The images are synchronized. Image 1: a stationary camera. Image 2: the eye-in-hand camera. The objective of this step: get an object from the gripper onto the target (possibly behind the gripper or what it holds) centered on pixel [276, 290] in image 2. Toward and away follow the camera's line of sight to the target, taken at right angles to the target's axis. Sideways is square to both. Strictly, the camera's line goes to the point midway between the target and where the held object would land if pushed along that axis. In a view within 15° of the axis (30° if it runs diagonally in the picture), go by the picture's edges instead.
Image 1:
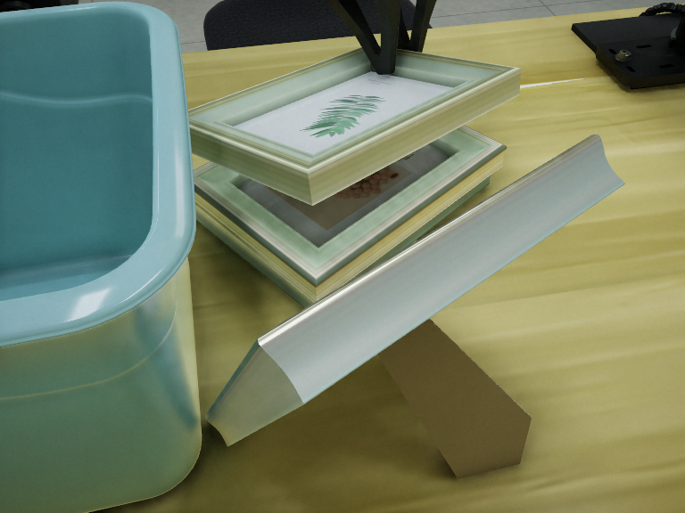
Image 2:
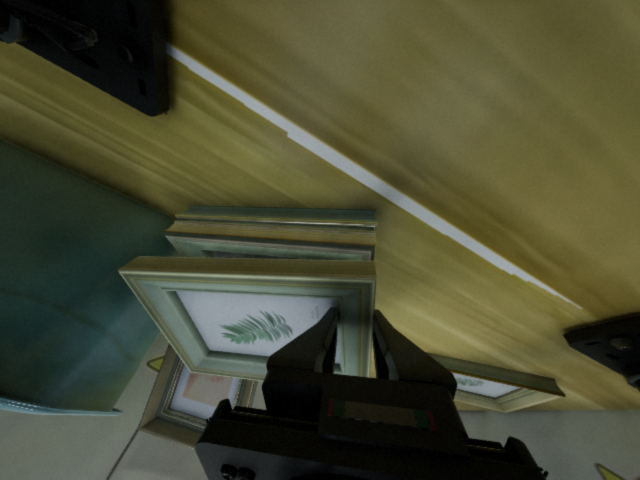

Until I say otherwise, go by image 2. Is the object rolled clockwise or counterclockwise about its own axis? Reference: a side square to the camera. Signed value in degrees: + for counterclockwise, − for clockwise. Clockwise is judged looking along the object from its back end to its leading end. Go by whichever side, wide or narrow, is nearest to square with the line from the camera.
28
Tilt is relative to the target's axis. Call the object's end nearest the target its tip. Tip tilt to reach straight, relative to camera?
14° toward the camera.
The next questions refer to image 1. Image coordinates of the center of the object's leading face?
[348, 120]
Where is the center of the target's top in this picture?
[346, 159]
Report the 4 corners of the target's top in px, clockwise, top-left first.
[180, 175], [368, 76], [506, 144], [315, 281]
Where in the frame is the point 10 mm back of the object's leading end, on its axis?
[347, 106]
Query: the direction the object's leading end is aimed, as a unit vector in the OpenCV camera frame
[0.10, 0.83, 0.55]
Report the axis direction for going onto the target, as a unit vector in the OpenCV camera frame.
[0.02, 0.69, 0.72]
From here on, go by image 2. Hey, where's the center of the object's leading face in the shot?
[264, 320]
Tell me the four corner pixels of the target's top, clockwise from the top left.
[162, 234], [373, 249], [367, 335], [225, 311]
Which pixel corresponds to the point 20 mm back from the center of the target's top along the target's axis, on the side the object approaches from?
[268, 307]
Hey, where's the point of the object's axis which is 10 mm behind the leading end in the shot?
[260, 329]
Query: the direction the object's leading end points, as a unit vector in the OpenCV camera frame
[0.15, -0.51, 0.85]
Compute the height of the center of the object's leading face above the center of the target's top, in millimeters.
33
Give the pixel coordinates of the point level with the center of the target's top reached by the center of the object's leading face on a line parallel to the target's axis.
[277, 290]
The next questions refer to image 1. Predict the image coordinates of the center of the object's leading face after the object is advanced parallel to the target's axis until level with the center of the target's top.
[348, 159]
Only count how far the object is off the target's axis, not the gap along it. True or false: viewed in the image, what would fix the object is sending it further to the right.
False
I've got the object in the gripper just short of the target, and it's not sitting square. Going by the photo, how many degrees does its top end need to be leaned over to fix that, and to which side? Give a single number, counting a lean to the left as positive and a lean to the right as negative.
-5°
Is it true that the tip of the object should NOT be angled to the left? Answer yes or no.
no
